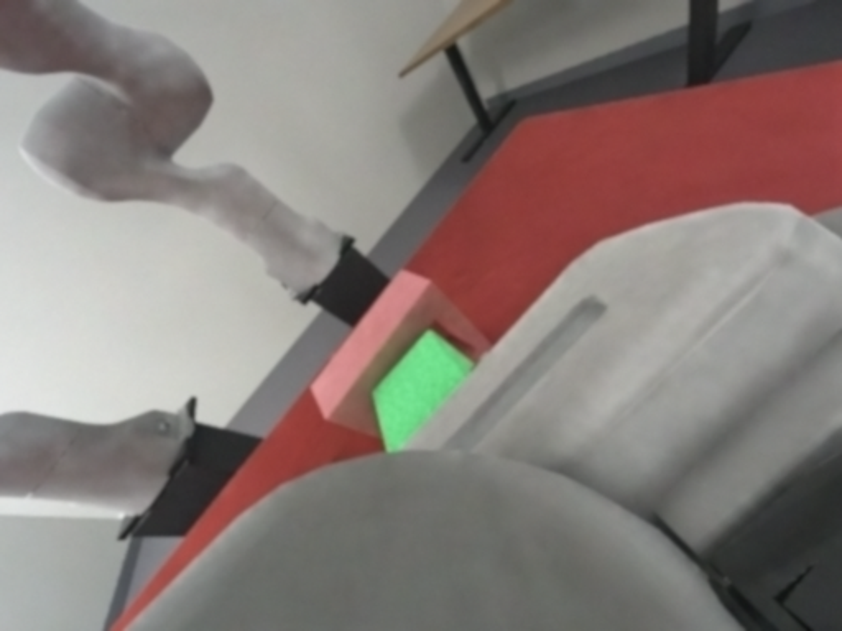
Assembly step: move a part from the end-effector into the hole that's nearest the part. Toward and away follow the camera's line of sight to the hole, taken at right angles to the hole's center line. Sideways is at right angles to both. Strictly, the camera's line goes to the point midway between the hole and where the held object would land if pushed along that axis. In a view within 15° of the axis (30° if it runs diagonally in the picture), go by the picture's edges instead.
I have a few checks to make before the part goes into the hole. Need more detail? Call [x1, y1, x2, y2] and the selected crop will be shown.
[310, 250, 530, 470]
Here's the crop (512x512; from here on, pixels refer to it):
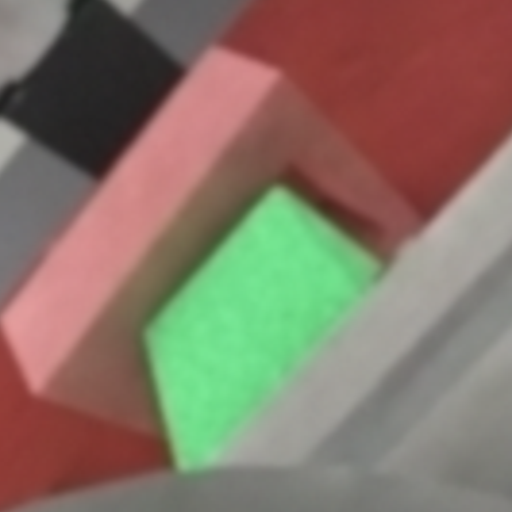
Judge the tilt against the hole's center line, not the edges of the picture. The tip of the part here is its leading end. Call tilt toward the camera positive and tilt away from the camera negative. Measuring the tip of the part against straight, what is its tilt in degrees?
-9.6°
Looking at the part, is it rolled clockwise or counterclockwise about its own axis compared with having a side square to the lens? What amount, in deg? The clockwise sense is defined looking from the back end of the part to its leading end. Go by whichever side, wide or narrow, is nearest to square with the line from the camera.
21.1° counterclockwise
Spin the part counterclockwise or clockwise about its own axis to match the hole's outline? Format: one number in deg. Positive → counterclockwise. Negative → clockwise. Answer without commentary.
-1.9
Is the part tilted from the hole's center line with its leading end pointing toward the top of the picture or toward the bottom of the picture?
Up
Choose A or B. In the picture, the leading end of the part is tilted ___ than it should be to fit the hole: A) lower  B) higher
B
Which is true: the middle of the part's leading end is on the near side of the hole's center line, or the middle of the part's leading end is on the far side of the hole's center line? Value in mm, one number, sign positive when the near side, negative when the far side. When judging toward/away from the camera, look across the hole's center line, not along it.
7.9
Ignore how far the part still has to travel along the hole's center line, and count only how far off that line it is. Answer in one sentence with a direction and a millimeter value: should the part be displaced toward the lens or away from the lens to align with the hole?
It should be displaced 7.9 mm away from the lens.
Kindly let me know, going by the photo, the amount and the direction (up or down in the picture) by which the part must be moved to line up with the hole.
Up, 13.1 mm
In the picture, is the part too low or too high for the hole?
It's too low in the picture.
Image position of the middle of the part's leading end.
(276,302)
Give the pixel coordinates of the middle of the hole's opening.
(296,263)
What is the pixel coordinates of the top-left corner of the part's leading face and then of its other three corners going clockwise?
(276,183), (396,277), (277,403), (142,331)
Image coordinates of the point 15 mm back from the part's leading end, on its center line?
(294,333)
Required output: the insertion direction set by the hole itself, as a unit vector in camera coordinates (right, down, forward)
[-0.55, -0.32, 0.77]
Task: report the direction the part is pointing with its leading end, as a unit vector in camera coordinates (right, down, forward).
[-0.31, -0.38, 0.87]
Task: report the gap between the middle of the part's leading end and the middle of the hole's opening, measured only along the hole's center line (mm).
10.8
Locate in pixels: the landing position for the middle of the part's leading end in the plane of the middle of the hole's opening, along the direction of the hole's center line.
(257,285)
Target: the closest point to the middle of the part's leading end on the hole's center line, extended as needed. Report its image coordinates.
(316,279)
